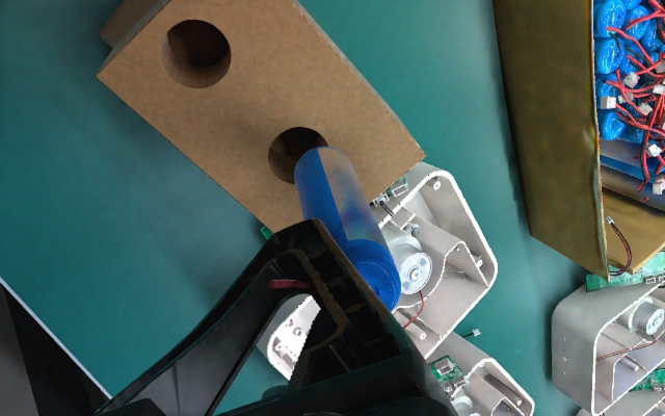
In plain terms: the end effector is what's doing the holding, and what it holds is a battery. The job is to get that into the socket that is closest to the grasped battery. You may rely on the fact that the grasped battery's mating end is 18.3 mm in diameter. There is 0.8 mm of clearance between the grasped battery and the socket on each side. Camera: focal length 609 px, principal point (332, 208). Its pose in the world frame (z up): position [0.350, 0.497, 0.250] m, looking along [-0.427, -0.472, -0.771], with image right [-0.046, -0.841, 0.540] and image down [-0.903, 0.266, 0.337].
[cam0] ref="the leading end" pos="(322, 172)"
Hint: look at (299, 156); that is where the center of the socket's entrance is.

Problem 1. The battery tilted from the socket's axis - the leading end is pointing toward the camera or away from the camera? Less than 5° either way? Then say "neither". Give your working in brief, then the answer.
If it were straight, the battery would be seen about 26° from end-on
It's seen about 25° from end-on
Its rear end leans 26 - 25 = 1° toward the camera, so its leading end points away from the camera
Answer: neither

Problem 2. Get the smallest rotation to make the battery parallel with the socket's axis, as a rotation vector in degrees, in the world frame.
[0, 0, 0]

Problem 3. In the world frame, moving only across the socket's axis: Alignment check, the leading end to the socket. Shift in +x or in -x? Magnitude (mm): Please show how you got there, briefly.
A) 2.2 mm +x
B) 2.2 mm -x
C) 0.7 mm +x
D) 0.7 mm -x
Move right ≈ -5.7 mm, along [0.21, -0.89, 0.41]
Move away from the camera ≈ -3.5 mm, along [-0.98, -0.21, 0.03]
x: -5.7 × 0.21 + -3.5 × -0.98 = 2.2 mm
Answer: A

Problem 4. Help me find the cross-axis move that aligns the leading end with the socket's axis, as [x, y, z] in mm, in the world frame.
[2.2, 5.9, -2.5]

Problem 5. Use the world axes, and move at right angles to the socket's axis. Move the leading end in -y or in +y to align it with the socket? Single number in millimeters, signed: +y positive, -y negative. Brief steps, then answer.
Move right ≈ -5.7 mm, along [0.21, -0.89, 0.41]
Move away from the camera ≈ -3.5 mm, along [-0.98, -0.21, 0.03]
y: -5.7 × -0.89 + -3.5 × -0.21 = 5.8 mm
Answer: 5.8

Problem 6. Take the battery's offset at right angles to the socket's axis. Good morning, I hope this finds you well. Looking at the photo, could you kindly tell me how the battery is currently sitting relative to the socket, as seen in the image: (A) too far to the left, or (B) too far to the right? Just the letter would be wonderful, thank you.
B

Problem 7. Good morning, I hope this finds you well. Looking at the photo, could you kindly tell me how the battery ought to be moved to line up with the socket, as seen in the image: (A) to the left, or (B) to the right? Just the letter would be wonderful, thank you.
A
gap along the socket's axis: 9.0 mm
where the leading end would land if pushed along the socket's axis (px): (318, 160)
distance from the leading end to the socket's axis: 6.7 mm
